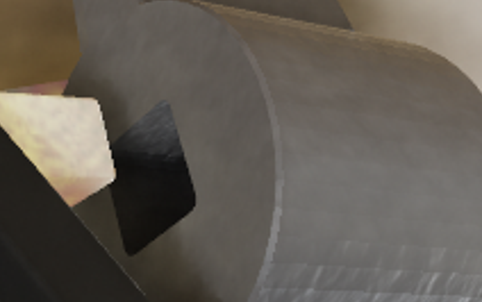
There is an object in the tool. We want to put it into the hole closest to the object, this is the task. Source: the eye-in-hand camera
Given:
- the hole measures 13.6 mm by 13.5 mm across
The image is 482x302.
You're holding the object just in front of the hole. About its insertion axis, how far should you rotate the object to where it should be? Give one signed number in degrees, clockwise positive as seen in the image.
-3.8°

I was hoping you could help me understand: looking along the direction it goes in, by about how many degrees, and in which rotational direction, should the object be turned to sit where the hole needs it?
3.8° counterclockwise

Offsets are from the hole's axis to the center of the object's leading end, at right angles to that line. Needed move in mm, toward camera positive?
2 mm

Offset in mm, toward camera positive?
-2 mm

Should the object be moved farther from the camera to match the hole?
No

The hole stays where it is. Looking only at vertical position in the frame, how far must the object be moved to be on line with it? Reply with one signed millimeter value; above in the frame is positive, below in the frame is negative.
-2 mm

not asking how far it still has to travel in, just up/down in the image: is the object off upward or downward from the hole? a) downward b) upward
b

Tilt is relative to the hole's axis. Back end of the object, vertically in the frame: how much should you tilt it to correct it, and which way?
3.7°, up
